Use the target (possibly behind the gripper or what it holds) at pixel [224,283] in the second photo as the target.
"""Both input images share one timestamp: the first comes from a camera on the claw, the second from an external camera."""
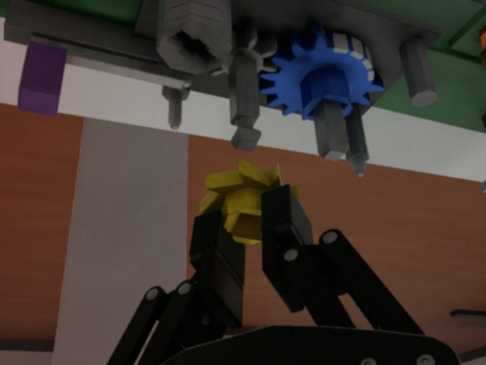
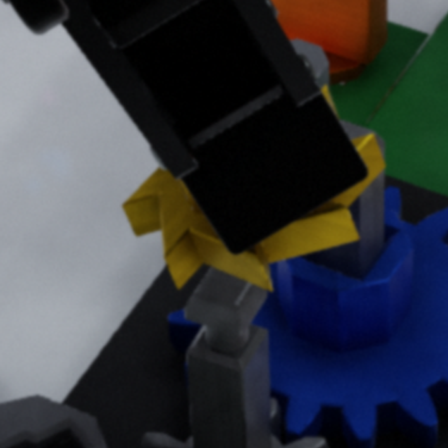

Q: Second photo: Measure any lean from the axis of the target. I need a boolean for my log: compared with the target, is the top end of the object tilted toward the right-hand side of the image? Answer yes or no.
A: no
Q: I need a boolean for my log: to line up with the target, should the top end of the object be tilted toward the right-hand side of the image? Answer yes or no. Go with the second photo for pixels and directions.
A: yes
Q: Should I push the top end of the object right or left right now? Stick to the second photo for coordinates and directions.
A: Right
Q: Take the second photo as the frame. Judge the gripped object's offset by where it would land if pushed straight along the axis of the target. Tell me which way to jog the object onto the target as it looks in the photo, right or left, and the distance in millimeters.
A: Left, 4.7 millimeters
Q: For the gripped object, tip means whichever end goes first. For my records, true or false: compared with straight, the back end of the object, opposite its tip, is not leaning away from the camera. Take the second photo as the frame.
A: False
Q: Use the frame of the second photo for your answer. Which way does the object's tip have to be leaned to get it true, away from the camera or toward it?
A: Away
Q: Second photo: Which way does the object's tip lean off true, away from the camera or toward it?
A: Toward
